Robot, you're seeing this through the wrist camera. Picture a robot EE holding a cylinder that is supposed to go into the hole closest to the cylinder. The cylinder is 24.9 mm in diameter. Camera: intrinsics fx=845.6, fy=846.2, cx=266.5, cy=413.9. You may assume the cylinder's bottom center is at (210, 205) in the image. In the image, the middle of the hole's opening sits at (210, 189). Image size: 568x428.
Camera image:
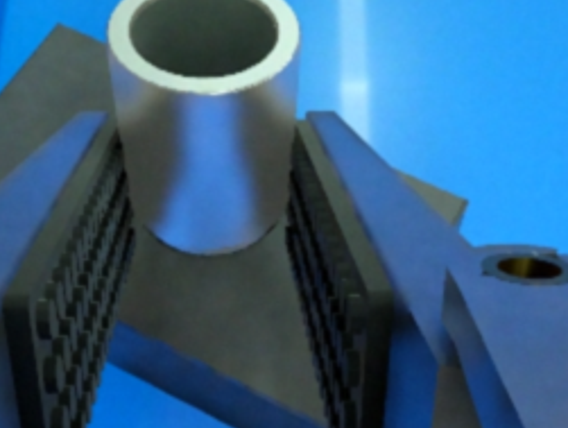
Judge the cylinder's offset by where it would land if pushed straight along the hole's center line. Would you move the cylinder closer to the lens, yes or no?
No
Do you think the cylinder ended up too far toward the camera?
Yes
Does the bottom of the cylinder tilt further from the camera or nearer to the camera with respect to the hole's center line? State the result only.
Nearer
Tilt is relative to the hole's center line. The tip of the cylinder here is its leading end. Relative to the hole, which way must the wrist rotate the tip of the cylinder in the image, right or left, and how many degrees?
Right, 4 degrees
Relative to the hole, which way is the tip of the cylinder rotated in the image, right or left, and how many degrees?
Left, 4 degrees
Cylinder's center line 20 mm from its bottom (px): (206, 100)
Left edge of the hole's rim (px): (132, 200)
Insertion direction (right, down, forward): [0.02, 0.36, 0.93]
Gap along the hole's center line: 11.8 mm
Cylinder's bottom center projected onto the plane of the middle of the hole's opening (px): (216, 246)
